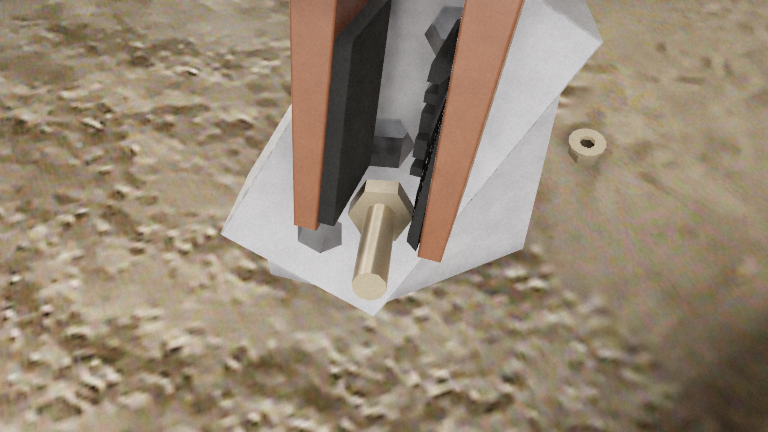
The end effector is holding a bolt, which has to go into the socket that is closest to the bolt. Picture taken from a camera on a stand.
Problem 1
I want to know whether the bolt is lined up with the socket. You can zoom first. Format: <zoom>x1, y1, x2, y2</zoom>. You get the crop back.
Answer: <zoom>160, 20, 500, 360</zoom>
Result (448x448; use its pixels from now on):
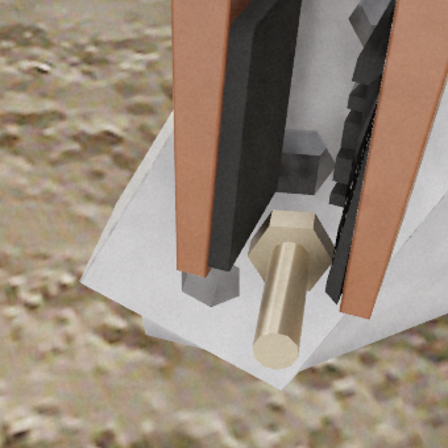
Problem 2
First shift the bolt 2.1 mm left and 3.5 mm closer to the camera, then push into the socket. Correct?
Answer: No. That move goes the wrong way. Move the bolt 2.1 mm left and 3.5 mm farther from the camera. Then slide it straight in.
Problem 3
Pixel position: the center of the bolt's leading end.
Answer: (292, 242)
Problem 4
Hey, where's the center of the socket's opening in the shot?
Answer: (294, 162)
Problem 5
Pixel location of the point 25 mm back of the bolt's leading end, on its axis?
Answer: (276, 346)
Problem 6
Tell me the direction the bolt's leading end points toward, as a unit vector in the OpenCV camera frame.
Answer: [0.08, -0.54, 0.84]
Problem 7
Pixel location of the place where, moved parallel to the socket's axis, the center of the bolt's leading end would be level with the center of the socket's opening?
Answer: (309, 146)
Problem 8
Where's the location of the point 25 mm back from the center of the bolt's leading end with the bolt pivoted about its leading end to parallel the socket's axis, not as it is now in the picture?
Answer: (274, 346)
